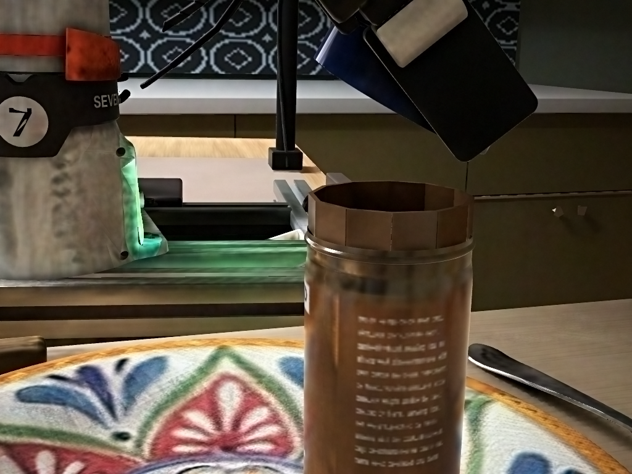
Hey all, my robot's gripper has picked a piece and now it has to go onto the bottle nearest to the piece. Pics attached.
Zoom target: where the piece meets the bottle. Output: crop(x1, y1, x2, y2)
crop(240, 0, 610, 370)
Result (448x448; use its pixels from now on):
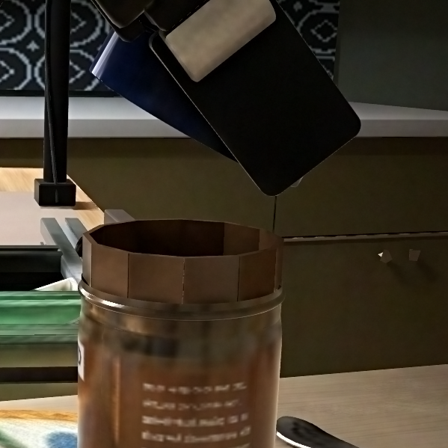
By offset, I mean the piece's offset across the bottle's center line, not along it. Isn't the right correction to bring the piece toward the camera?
No
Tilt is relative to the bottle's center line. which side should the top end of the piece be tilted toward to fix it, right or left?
left
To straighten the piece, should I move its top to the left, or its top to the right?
Top to the left
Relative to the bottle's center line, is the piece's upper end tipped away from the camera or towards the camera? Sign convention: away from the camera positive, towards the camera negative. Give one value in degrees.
-0.6
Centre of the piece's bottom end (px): (193, 127)
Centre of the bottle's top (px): (182, 234)
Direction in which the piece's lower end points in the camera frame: [-0.47, 0.84, 0.28]
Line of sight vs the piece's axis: 85.9°
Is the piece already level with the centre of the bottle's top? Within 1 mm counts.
No
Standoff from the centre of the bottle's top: 23.9 mm
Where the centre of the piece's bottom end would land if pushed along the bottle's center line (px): (187, 237)
